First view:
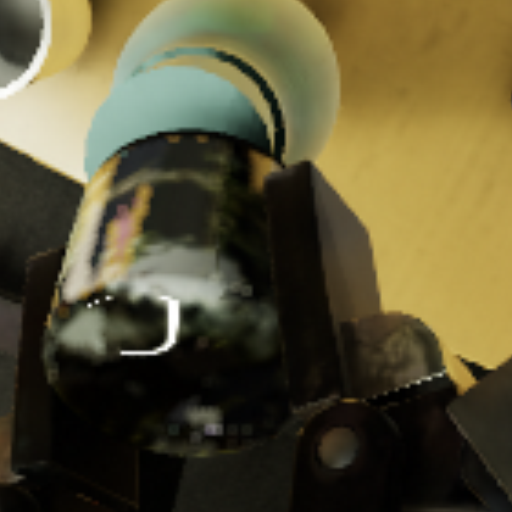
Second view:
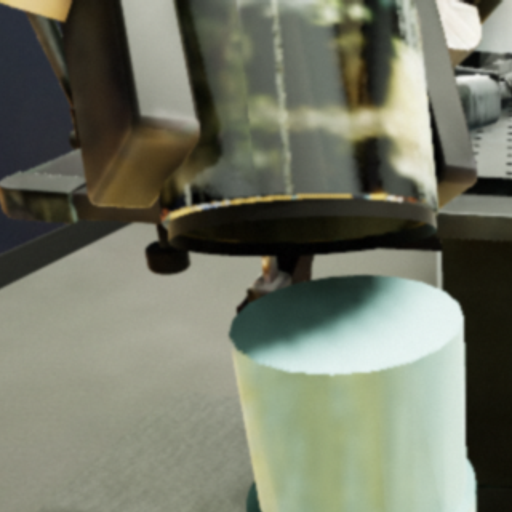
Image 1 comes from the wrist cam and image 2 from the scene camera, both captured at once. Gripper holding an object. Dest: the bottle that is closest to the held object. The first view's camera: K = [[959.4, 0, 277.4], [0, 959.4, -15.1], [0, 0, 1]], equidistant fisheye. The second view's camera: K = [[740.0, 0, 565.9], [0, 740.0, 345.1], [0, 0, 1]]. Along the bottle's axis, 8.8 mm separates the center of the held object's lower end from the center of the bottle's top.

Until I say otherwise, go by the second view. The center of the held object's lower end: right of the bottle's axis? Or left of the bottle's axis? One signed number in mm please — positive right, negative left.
-4.5
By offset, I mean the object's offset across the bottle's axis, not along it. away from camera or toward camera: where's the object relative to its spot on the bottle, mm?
away from camera, 7.8 mm
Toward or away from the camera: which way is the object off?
Away from the camera
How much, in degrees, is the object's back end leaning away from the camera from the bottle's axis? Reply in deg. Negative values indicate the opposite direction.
28
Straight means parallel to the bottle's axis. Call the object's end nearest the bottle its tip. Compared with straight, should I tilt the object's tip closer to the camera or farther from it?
Farther from the camera.
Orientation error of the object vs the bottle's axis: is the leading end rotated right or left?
Right
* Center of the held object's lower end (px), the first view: [198, 219]
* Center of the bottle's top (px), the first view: [177, 161]
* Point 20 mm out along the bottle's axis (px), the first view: [161, 183]
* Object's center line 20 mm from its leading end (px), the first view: [188, 310]
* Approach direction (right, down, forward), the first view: [0.02, 0.02, 1.00]
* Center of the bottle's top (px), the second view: [350, 316]
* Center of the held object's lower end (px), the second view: [310, 240]
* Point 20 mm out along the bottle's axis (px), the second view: [339, 178]
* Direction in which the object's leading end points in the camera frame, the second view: [0.11, 0.99, 0.02]
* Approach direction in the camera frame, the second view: [-0.07, 0.88, 0.47]
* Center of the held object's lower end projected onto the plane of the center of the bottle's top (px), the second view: [316, 296]
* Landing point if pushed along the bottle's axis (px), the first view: [203, 207]
